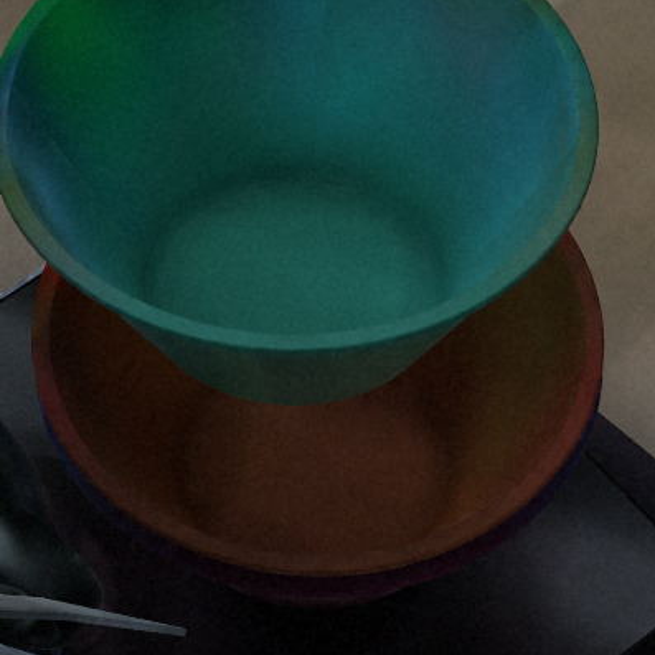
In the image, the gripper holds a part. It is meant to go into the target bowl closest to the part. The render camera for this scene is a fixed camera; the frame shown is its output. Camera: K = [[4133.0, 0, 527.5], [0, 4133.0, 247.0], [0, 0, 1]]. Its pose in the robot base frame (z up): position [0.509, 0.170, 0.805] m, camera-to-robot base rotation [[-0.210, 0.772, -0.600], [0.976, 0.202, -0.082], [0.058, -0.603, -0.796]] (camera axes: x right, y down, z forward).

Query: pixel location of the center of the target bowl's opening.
[319, 330]

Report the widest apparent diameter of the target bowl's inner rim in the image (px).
532

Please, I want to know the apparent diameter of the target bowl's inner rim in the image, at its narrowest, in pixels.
426

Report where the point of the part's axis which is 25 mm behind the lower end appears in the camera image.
[294, 212]

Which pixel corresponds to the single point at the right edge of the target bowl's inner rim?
[584, 336]

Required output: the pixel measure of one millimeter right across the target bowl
4.8

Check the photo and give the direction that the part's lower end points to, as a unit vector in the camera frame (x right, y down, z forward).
[-0.05, 0.65, 0.76]

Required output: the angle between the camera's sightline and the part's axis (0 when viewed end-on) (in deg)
40

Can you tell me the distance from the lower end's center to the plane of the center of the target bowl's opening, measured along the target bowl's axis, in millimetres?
14.2

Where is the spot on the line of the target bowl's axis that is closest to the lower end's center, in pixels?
[320, 290]

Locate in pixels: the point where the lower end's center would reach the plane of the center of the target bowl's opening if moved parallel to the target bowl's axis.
[293, 331]

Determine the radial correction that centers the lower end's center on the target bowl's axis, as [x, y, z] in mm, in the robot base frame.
[-1.7, 5.2, 0.0]

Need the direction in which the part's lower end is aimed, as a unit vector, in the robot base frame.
[0.06, 0.02, -1.00]

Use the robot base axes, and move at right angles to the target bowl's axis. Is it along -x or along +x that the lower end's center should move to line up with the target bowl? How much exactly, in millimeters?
1.7 mm -x

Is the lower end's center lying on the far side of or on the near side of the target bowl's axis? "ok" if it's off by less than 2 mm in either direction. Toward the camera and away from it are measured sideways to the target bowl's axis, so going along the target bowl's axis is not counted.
ok

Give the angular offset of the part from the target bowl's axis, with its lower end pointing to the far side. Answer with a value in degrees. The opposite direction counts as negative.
-3

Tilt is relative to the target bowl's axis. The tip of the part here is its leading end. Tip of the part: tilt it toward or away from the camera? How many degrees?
Away, 3°

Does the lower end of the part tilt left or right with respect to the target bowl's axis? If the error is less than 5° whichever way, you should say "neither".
neither

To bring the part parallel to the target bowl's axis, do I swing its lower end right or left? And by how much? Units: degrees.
1° left

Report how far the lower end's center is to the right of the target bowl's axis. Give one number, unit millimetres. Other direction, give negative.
-5.4
